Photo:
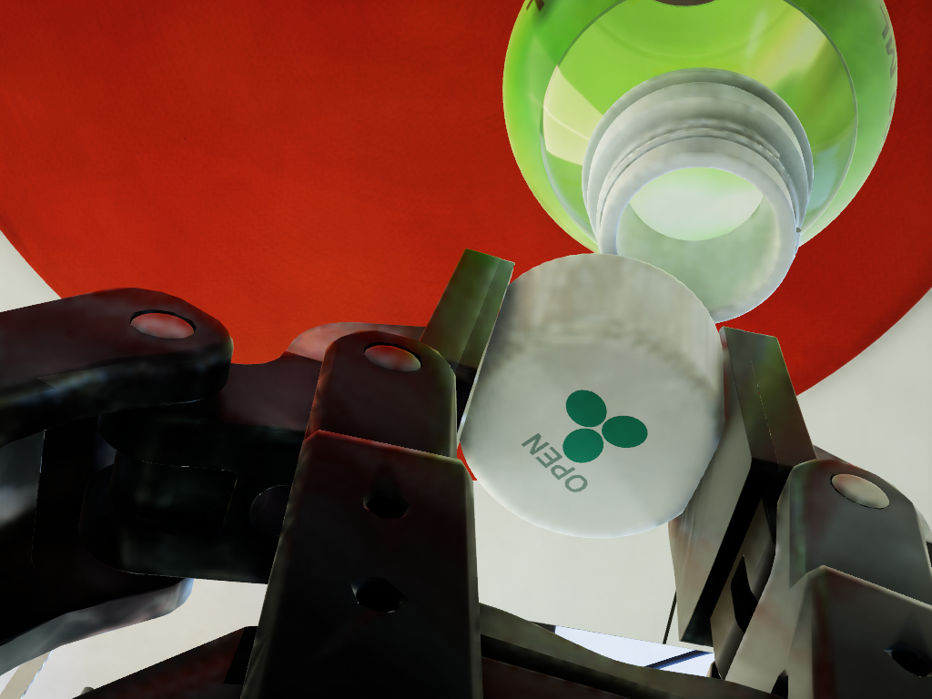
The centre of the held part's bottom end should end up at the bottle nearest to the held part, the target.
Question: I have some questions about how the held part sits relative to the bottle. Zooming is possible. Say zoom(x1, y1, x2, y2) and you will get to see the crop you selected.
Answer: zoom(362, 10, 932, 580)
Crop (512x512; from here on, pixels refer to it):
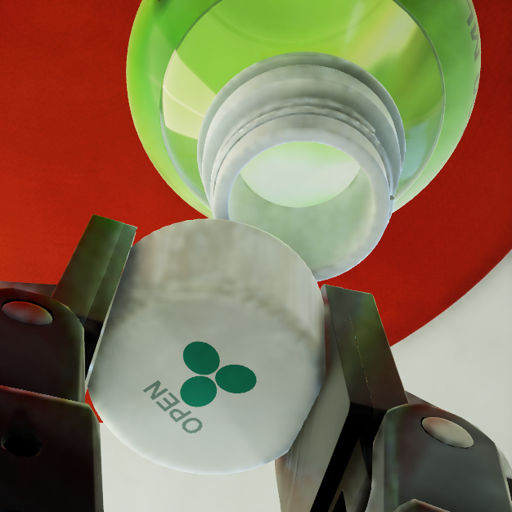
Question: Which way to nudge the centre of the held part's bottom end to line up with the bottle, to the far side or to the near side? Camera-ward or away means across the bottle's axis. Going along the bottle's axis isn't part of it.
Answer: Near side
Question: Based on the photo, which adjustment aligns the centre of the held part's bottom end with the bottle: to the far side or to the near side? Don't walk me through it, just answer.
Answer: Near side
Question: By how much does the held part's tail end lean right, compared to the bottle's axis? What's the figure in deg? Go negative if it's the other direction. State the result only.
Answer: -0.2
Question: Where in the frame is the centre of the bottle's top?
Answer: (300,209)
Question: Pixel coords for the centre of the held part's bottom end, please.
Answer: (212,312)
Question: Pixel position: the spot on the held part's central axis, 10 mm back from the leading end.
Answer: (207,353)
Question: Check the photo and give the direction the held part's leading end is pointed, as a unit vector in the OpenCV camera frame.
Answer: [0.17, -0.53, 0.83]
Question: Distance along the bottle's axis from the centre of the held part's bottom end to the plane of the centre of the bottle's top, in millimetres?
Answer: 15 mm
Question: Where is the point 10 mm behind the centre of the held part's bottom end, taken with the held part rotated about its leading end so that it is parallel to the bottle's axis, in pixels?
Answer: (207,353)
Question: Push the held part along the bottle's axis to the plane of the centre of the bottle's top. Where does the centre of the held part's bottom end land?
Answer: (218,259)
